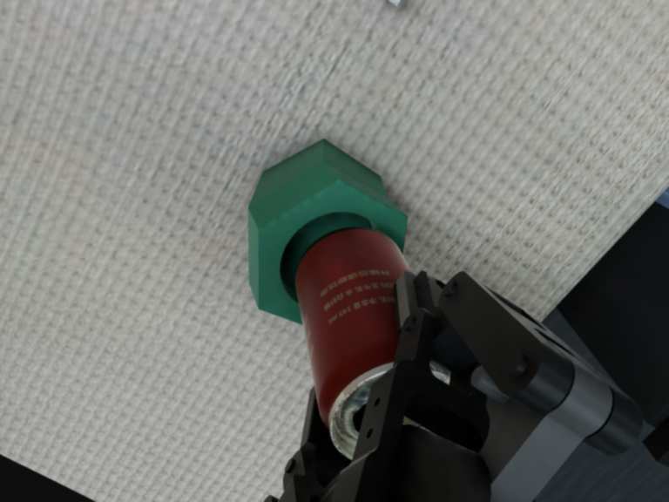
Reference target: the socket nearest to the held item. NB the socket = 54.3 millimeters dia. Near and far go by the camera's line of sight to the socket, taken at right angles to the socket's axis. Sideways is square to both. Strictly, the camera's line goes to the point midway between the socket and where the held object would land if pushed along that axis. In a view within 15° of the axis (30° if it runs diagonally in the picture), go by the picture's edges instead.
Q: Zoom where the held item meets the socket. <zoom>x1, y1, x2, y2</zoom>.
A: <zoom>220, 110, 500, 390</zoom>
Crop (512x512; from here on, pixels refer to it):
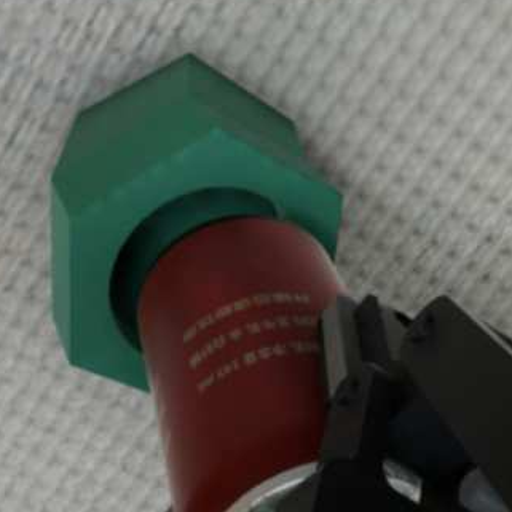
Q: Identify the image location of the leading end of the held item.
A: (237, 301)
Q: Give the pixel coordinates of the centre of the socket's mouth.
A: (208, 280)
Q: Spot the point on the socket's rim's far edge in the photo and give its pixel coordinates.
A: (253, 345)
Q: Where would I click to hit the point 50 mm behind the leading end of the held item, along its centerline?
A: (282, 430)
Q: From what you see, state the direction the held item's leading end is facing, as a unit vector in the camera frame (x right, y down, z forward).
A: [-0.17, -0.52, 0.84]
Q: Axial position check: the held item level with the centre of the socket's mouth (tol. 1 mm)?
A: No
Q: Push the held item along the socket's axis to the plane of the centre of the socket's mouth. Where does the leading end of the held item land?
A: (221, 279)
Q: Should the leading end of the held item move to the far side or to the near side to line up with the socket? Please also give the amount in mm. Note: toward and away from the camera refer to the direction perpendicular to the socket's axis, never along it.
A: Near side, 2 mm
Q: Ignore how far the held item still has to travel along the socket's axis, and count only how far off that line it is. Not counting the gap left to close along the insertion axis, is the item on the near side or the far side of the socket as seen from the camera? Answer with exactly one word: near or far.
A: far
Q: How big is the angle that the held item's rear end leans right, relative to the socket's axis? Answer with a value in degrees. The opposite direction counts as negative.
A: -9.1
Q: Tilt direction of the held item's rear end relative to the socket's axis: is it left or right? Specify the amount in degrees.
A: Left, 9.1°
